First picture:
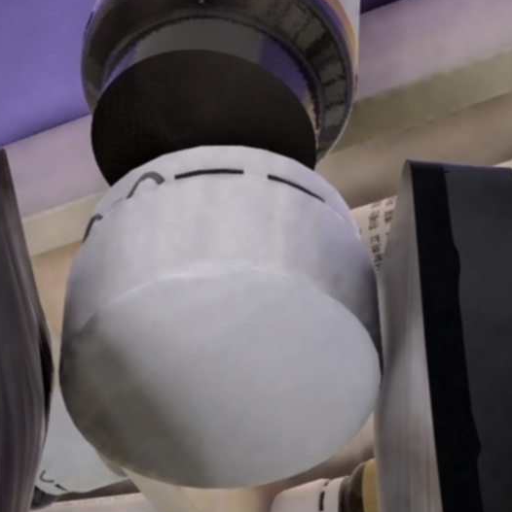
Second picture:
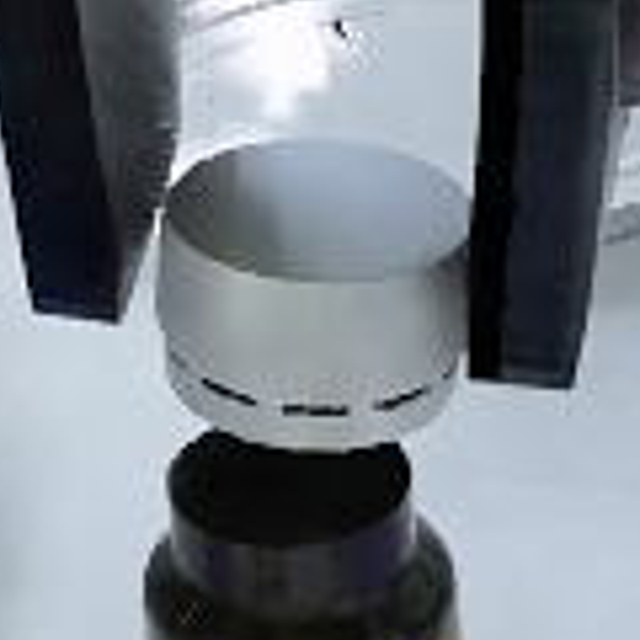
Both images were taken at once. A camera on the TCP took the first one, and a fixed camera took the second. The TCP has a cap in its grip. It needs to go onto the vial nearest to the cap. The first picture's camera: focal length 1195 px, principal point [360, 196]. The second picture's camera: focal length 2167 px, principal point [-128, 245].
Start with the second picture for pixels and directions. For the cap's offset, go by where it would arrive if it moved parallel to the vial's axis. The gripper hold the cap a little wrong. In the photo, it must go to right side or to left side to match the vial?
Left side
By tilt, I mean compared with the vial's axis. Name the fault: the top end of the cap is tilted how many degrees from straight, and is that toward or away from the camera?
1.7 degrees toward the camera
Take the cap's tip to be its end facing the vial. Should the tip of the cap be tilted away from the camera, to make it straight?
No
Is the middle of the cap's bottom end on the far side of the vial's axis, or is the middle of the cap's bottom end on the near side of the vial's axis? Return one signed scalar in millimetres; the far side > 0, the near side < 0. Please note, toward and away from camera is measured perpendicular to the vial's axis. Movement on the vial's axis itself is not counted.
-2.8
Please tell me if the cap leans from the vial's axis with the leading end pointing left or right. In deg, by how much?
6.2° left
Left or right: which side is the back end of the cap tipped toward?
Right
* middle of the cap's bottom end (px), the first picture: [223, 256]
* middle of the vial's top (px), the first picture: [204, 147]
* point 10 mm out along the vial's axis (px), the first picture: [187, 224]
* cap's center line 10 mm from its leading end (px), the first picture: [223, 351]
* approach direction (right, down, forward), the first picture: [0.02, -0.60, 0.80]
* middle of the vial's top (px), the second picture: [287, 475]
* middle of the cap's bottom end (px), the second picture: [309, 369]
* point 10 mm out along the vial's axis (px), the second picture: [276, 361]
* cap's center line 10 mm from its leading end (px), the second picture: [315, 248]
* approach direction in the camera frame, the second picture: [0.16, 0.88, 0.45]
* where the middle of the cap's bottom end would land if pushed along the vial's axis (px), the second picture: [319, 493]
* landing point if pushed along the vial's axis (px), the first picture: [238, 172]
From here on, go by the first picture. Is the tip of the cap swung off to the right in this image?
No.
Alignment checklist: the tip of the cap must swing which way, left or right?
right
